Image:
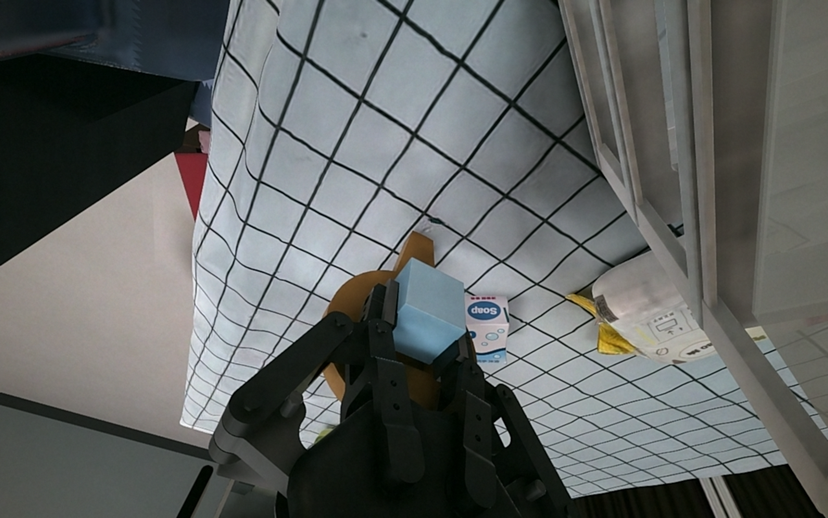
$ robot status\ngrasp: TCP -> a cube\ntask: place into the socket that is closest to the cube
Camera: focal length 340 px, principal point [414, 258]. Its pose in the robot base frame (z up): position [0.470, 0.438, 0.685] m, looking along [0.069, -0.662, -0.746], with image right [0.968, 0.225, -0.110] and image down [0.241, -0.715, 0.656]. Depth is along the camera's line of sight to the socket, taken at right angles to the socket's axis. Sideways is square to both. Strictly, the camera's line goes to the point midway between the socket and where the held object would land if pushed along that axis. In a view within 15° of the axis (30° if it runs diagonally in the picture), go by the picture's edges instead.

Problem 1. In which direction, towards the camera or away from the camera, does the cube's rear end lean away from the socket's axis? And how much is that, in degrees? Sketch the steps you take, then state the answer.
If it were straight, the cube would be seen about 42° from end-on
It's seen about 45° from end-on
Its rear end leans 45 - 42 = 3° away from the camera, so its leading end points towards the camera
So: 3 degrees away

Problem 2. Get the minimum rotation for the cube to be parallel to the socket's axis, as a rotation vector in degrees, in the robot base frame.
[3, -1, 1]

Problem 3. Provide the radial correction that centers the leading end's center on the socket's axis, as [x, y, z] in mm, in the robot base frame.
[3.8, -1.0, 1.9]

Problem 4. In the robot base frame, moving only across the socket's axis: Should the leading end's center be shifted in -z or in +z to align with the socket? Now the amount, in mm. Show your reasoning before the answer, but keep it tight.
Move right ≈ 4.3 mm, along [0.86, -0.23, 0.46]
Move away from the camera ≈ 0.1 mm, along [0.44, -0.12, -0.89]
z: 4.3 × 0.46 + 0.1 × -0.89 = 1.9 mm
So: 1.9 mm +z

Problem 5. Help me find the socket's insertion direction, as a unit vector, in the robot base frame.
[-0.26, -0.97, 0.00]

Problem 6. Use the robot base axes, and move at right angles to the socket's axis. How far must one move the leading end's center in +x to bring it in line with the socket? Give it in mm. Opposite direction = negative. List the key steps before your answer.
Move right ≈ 4.3 mm, along [0.86, -0.23, 0.46]
Move away from the camera ≈ 0.1 mm, along [0.44, -0.12, -0.89]
x: 4.3 × 0.86 + 0.1 × 0.44 = 3.7 mm
So: 3.7

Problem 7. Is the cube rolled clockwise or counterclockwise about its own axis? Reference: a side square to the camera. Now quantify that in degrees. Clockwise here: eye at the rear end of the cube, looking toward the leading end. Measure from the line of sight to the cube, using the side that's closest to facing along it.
27 degrees counterclockwise

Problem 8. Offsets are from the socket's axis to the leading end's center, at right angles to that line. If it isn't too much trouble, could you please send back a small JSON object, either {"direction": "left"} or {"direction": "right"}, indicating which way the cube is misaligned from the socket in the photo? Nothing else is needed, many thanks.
{"direction": "left"}

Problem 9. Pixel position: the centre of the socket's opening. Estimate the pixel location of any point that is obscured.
[408, 335]

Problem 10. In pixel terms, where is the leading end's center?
[405, 328]

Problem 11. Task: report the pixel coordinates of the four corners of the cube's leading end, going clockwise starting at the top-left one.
[383, 294], [432, 316], [429, 365], [373, 342]

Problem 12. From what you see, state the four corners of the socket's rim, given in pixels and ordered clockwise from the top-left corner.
[386, 300], [436, 322], [432, 374], [374, 352]

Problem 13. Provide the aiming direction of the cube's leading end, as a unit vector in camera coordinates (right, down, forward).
[-0.50, 0.65, 0.58]

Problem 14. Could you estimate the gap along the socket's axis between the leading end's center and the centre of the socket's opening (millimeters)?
3.3

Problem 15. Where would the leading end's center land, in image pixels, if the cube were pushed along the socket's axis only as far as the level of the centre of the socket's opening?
[402, 330]

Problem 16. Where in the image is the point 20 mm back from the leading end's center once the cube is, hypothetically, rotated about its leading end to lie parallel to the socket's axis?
[422, 309]
